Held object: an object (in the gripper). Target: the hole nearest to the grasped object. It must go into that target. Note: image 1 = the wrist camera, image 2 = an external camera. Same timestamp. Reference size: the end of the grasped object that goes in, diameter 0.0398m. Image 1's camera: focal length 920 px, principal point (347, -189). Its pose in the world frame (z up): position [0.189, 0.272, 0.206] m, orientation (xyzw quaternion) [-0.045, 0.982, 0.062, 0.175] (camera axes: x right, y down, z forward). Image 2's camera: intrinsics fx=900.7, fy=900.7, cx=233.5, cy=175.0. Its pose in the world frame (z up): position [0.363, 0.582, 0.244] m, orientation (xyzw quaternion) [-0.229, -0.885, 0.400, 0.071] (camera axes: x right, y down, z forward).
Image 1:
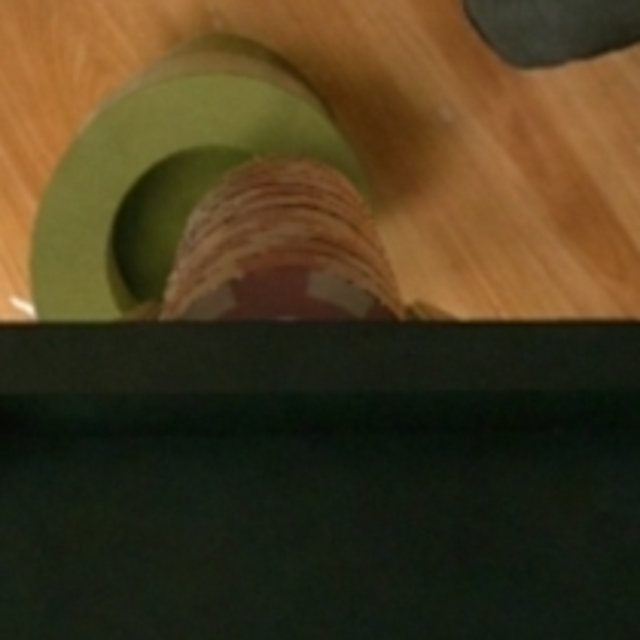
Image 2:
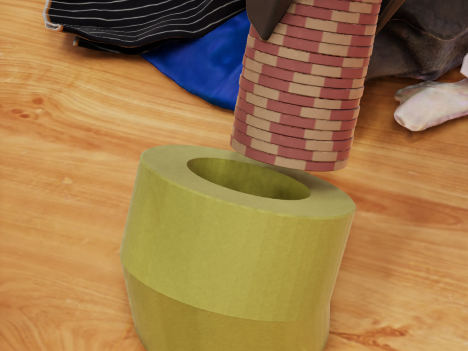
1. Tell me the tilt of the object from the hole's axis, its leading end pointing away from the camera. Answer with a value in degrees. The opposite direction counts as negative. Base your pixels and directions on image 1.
1

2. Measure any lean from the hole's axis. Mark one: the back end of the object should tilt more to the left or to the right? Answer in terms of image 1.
right

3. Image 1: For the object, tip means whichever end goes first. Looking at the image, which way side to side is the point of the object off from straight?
Right

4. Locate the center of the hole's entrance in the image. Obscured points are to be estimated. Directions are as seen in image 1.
(207, 249)

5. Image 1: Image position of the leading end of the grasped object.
(280, 258)

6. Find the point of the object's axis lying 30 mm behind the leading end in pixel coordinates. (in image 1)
(281, 318)

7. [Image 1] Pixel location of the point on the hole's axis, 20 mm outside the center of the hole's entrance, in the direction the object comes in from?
(208, 284)

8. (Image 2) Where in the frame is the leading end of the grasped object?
(288, 153)

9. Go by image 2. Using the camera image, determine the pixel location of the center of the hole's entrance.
(249, 177)

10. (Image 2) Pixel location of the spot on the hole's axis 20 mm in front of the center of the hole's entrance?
(263, 118)

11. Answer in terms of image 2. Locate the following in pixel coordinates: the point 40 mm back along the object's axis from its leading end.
(311, 32)

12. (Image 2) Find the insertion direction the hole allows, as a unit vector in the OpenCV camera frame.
[-0.23, 0.94, 0.23]

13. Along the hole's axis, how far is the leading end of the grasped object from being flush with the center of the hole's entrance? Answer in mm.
9.0 mm

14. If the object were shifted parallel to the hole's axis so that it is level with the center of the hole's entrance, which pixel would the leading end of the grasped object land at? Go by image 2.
(281, 179)

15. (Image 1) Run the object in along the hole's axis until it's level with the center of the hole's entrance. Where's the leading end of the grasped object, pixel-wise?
(276, 243)

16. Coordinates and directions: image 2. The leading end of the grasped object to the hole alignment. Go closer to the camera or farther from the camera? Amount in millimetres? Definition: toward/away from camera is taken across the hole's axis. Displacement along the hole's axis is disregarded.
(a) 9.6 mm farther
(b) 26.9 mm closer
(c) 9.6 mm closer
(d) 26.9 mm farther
c
